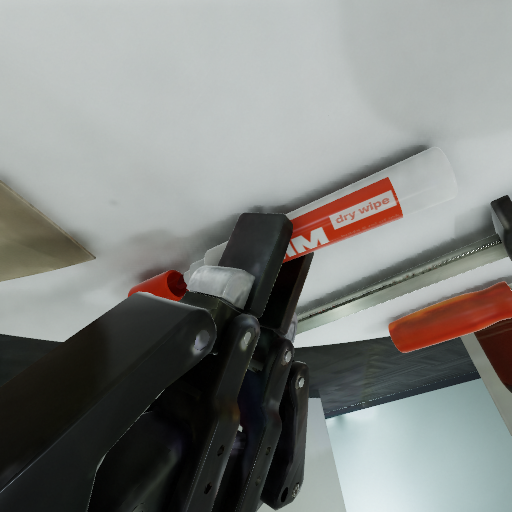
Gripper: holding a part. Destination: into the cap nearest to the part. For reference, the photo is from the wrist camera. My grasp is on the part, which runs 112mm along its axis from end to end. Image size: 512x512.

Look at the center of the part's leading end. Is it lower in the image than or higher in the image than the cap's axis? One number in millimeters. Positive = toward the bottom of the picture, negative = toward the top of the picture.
0.4

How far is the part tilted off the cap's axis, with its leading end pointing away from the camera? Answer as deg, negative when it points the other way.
-5

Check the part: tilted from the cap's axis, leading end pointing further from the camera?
no

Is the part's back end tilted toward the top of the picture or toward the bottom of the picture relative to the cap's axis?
down

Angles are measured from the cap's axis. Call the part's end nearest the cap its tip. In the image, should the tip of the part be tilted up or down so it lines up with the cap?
down

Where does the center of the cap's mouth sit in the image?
(177, 284)

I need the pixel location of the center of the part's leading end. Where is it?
(178, 285)

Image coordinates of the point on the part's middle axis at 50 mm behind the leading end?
(277, 243)

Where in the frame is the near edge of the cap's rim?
(169, 288)

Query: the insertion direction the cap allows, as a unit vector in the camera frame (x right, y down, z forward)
[-0.80, 0.41, 0.43]

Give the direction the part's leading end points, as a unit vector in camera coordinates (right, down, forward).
[-0.87, 0.36, 0.34]

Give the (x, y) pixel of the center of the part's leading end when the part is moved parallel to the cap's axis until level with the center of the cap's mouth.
(177, 285)
